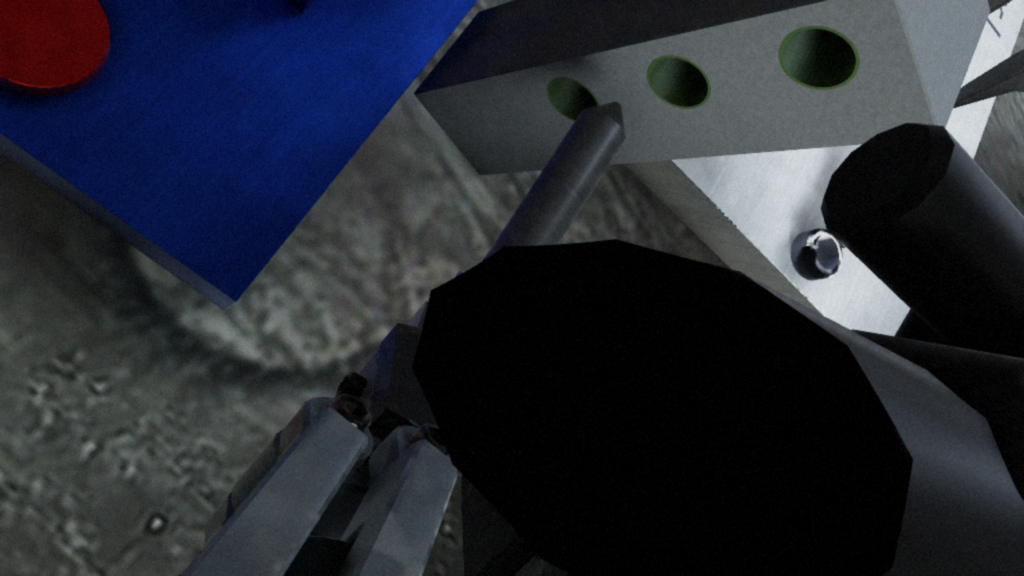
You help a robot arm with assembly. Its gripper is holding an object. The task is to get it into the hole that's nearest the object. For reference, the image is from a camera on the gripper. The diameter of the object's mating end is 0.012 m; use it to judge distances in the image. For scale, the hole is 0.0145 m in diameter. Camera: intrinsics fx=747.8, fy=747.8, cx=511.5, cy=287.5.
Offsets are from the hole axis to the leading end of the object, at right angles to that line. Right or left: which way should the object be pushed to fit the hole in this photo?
It should be pushed to the right.

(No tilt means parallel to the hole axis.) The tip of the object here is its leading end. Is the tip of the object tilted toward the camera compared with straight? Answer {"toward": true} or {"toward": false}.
{"toward": true}
